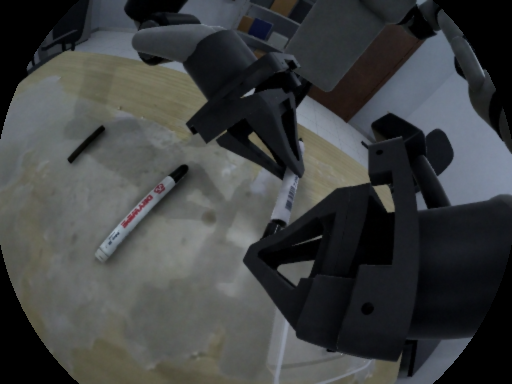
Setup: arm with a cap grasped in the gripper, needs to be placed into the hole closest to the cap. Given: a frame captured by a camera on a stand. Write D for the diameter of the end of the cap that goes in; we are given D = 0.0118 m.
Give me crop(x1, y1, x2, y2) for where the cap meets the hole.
crop(220, 180, 320, 280)
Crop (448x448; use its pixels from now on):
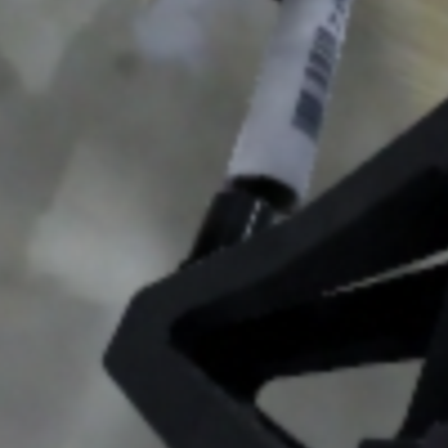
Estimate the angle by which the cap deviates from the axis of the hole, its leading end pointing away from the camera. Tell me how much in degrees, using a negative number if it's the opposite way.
-3
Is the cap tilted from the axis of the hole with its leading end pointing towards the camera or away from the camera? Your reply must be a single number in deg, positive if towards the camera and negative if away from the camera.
+3
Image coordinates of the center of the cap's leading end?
[244, 206]
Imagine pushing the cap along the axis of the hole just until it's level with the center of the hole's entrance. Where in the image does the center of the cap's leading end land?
[248, 191]
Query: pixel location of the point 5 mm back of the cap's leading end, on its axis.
[235, 231]
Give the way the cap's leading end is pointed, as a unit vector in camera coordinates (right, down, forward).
[0.35, -0.76, 0.55]
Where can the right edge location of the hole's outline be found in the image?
[296, 205]
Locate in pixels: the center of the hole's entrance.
[263, 195]
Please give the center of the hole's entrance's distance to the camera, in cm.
14.0 cm
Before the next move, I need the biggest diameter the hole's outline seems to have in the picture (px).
70 px
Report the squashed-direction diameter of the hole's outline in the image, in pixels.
34 px
